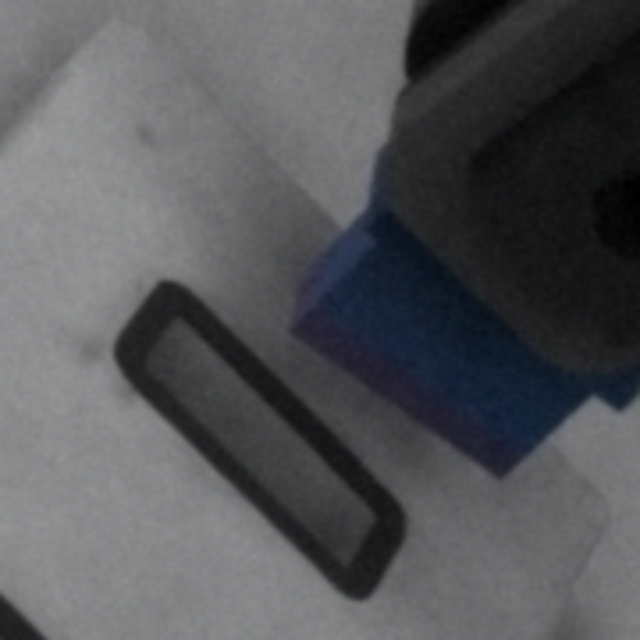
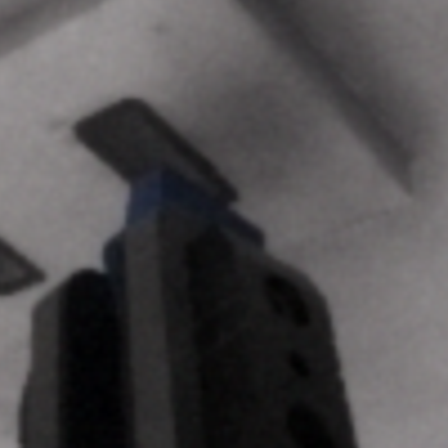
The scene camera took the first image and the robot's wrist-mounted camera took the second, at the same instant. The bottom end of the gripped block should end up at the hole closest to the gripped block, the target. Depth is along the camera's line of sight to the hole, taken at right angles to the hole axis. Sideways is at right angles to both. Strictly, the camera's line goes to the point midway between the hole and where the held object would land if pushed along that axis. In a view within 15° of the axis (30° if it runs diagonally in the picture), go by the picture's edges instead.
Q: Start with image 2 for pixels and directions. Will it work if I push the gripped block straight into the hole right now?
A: Not yet. Swing the gripped block's back end 7.5° further from the camera, pivoting on its leading end. Roll it 11.6° clockwise, as seen from its back end. Shift the gripped block 6.0 mm to the left and 0.6 mm further from the camera. Then push it straight in.
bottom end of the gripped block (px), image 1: (399, 380)
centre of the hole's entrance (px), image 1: (264, 439)
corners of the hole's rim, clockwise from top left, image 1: (180, 307), (383, 511), (348, 572), (140, 364)
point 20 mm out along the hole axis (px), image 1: (463, 283)
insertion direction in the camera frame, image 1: [-0.63, 0.51, 0.58]
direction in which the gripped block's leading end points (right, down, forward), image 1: [-0.60, 0.62, 0.51]
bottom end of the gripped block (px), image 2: (198, 210)
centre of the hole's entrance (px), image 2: (158, 164)
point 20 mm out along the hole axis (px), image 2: (142, 285)
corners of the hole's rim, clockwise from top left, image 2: (89, 131), (134, 109), (223, 195), (179, 213)
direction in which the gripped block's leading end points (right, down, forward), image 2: [0.06, -0.66, 0.75]
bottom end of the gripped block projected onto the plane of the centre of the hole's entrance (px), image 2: (202, 166)
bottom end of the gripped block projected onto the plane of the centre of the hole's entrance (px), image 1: (324, 437)
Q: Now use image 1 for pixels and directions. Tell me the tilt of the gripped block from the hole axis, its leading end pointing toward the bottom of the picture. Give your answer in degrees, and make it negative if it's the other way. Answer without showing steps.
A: 6.0
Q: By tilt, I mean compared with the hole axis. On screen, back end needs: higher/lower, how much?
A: Lower, 6.0°
